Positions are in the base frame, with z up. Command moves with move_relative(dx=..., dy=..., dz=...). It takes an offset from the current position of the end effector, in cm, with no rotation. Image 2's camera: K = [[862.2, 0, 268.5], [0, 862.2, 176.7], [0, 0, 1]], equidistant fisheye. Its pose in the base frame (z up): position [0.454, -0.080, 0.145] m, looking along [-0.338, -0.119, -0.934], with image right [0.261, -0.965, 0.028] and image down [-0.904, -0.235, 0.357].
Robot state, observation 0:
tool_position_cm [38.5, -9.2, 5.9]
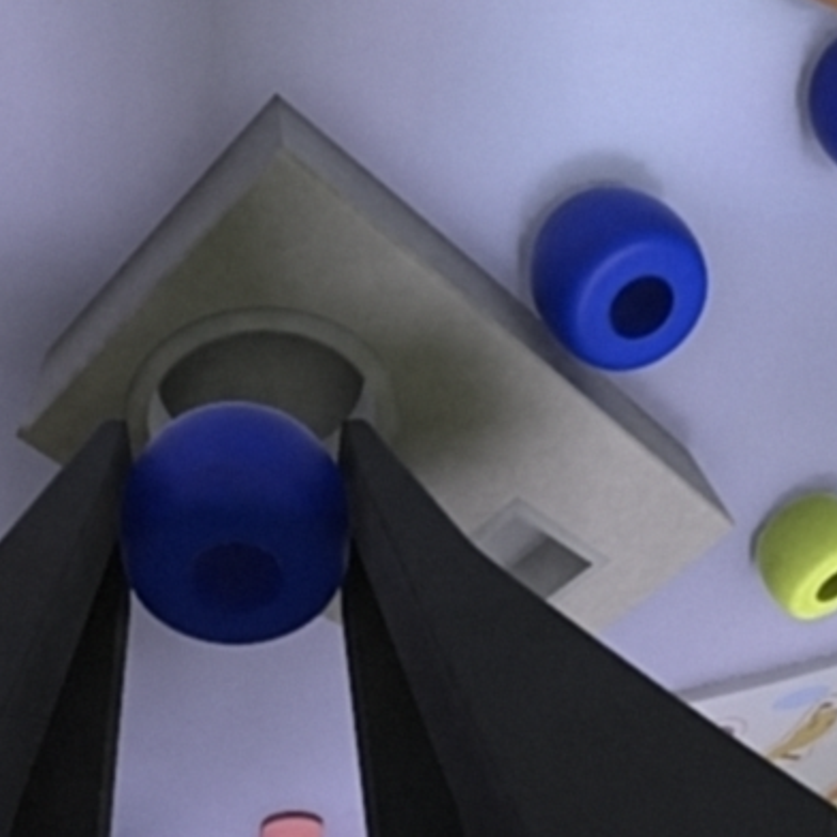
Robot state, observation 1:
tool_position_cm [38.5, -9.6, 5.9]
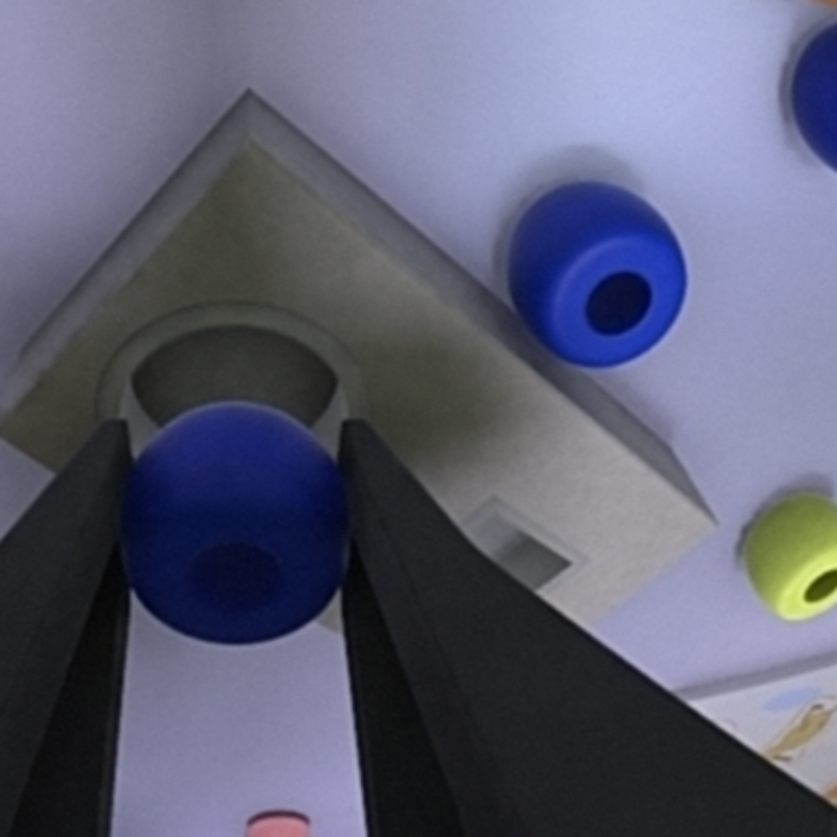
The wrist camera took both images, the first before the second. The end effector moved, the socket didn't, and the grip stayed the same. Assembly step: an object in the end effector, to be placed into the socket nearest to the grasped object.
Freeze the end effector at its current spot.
move_relative(dx=0.0, dy=0.0, dz=0.0)

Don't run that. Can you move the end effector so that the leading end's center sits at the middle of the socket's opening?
move_relative(dx=0.0, dy=0.0, dz=-1.2)

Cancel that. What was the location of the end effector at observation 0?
[38.5, -9.2, 5.9]
